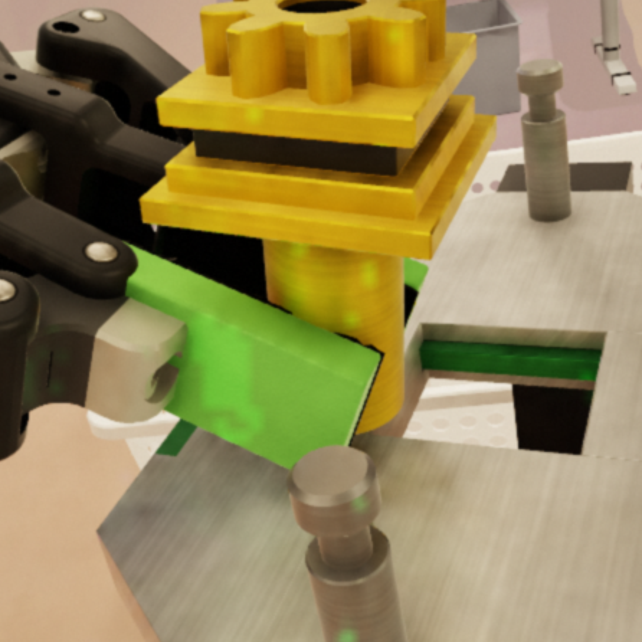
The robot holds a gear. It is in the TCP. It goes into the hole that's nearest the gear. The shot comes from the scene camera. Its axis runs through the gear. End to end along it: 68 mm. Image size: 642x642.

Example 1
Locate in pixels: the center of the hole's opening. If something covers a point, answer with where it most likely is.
(490, 380)
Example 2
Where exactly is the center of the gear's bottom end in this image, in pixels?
(340, 395)
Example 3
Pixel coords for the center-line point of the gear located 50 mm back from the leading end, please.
(327, 122)
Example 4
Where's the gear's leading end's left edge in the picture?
(276, 397)
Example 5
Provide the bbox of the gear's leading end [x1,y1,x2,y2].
[276, 358, 404, 436]
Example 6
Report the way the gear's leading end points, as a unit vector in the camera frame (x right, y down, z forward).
[0.07, 0.88, 0.48]
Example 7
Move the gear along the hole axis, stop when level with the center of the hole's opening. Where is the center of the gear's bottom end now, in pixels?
(348, 439)
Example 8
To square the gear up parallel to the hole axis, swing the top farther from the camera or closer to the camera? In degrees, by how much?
farther, 2°
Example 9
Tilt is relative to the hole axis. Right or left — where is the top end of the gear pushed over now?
It is pushed over to the right.
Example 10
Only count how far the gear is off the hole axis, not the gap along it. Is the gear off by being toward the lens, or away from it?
Toward the lens, 11.8 mm.
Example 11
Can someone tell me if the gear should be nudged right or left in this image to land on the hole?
It should be nudged right.
